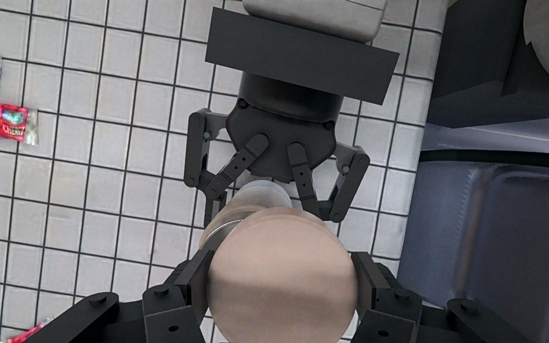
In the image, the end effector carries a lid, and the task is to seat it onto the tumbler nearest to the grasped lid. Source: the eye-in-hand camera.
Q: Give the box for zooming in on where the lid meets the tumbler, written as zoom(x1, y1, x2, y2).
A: zoom(140, 63, 420, 343)
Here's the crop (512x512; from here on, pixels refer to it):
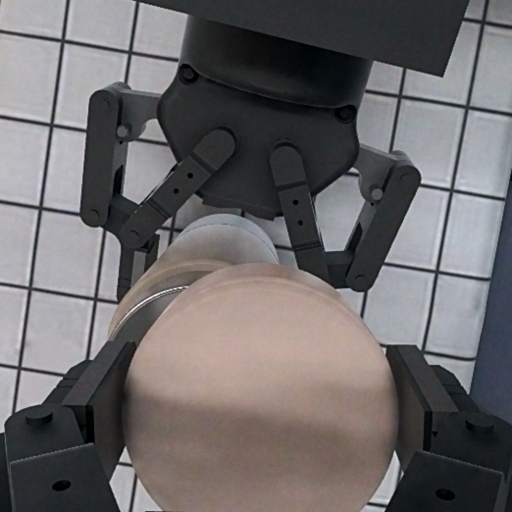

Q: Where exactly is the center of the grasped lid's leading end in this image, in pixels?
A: x=260, y=380

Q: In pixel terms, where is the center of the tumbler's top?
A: x=196, y=379

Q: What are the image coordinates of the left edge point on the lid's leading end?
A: x=143, y=366

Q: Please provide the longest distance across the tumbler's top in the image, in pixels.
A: 195 px

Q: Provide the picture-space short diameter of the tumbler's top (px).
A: 189 px

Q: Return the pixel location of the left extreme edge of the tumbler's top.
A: x=99, y=369

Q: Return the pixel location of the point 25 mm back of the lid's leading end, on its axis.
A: x=259, y=416

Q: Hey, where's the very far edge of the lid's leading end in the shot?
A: x=247, y=496

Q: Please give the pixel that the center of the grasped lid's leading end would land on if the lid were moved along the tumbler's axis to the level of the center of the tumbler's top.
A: x=259, y=364

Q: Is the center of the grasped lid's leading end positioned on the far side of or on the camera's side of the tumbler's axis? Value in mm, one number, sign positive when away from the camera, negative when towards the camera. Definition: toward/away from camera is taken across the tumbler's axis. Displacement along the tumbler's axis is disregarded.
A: -6.7

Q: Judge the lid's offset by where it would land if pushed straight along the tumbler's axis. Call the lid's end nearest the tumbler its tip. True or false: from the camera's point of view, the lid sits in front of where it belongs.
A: True

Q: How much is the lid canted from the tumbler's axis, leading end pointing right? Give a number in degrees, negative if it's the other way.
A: 2

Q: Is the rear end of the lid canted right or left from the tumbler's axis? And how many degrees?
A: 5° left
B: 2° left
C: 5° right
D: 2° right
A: B

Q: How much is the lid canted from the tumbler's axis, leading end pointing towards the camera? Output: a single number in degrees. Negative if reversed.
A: -3

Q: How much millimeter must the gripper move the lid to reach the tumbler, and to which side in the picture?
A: 17.7 mm to the left

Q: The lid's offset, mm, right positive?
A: 17.7 mm
